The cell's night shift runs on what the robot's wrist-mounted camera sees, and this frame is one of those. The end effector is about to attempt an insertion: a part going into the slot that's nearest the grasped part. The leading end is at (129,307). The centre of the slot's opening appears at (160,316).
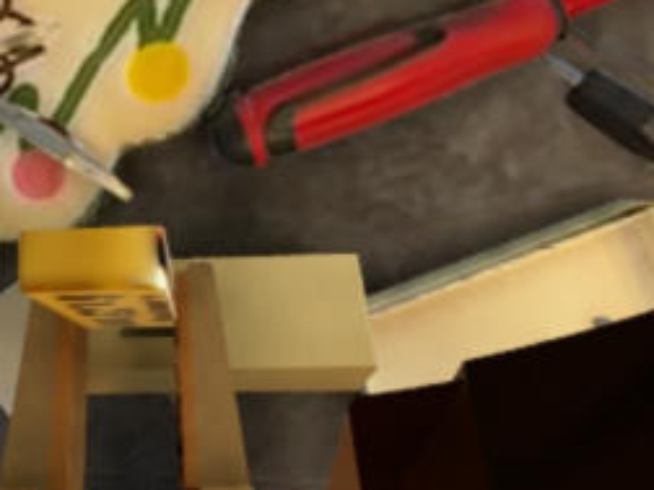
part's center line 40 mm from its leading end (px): (94,264)
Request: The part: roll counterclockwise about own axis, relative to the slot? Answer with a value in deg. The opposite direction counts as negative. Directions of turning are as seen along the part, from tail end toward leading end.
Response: 0
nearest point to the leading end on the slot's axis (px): (156,296)
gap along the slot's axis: 0.0096 m
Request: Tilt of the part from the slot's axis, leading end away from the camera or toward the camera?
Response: away
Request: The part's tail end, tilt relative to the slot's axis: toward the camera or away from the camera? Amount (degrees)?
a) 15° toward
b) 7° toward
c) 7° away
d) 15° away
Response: a
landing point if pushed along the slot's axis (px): (135,326)
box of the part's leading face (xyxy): [81, 286, 178, 329]
